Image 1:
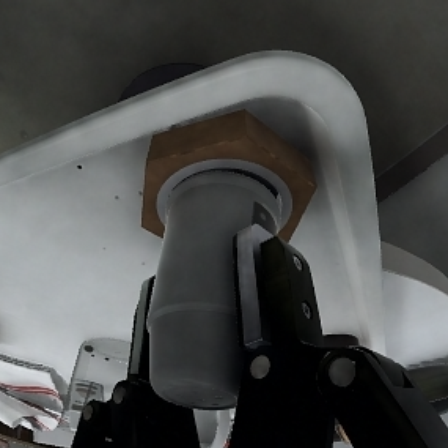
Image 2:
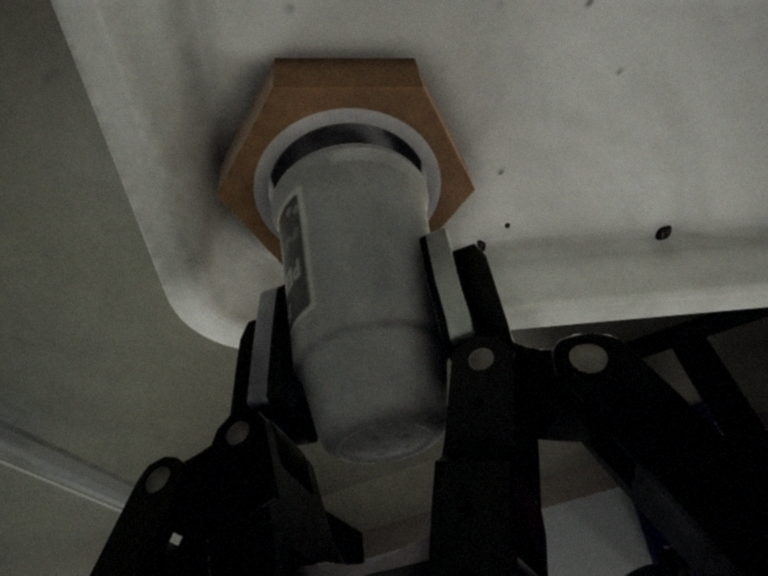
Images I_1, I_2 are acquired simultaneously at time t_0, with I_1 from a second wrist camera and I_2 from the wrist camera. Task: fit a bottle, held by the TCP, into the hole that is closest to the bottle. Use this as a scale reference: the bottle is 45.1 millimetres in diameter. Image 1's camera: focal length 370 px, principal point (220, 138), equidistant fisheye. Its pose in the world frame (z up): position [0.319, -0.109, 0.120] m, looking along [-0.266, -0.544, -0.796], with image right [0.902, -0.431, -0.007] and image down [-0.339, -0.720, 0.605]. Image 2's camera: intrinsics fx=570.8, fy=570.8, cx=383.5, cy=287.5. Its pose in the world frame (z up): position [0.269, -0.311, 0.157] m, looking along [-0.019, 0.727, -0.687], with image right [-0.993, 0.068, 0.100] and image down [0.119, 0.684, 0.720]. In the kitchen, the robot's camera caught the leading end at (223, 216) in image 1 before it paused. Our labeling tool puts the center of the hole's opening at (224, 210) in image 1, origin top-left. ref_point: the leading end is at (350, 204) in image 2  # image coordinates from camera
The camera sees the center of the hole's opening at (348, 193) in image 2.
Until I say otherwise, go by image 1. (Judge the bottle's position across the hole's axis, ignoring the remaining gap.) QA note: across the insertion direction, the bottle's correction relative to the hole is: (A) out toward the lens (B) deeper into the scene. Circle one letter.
B

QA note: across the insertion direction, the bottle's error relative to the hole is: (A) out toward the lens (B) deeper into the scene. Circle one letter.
A
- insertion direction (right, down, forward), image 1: [0.01, -0.61, 0.80]
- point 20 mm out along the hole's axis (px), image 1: (224, 251)

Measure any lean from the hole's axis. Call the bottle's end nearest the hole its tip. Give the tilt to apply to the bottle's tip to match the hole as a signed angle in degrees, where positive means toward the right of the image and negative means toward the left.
-4.5°

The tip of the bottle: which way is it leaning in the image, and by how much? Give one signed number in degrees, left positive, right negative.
-4.5°
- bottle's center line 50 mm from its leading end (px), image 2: (372, 353)
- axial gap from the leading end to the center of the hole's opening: 4 mm
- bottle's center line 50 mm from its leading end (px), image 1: (209, 329)
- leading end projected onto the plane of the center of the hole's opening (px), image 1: (223, 209)
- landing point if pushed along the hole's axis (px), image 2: (349, 196)

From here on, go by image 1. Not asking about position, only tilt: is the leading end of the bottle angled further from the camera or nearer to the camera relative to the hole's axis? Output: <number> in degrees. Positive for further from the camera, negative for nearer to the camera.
5.5

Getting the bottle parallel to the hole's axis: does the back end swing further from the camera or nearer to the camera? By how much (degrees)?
further, 5.5°
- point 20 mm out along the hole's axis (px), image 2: (353, 238)
